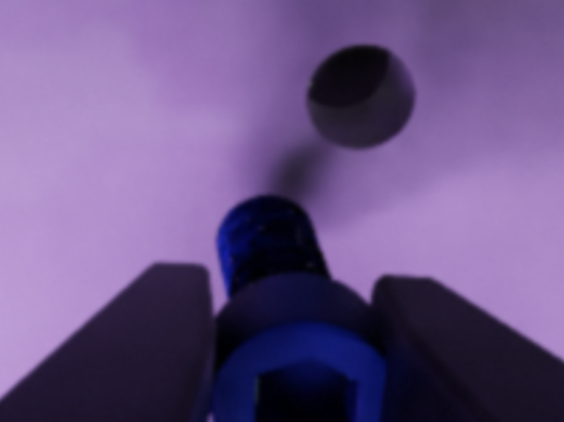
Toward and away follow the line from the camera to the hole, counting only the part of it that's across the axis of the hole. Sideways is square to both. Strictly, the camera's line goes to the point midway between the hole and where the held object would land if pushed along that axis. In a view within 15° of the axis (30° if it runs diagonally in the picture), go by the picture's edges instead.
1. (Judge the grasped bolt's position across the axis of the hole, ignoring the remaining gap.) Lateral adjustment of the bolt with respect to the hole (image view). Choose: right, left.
Right
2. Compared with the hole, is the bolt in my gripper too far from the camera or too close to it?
It's too far from the camera.
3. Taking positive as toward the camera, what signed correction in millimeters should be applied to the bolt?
+7 mm
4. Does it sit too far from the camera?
Yes.
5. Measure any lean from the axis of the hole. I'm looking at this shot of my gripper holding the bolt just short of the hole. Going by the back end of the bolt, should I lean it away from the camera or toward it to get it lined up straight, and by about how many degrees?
Toward the camera, 4°
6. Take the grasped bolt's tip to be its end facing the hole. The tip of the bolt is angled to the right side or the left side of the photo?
It is angled to the right side.
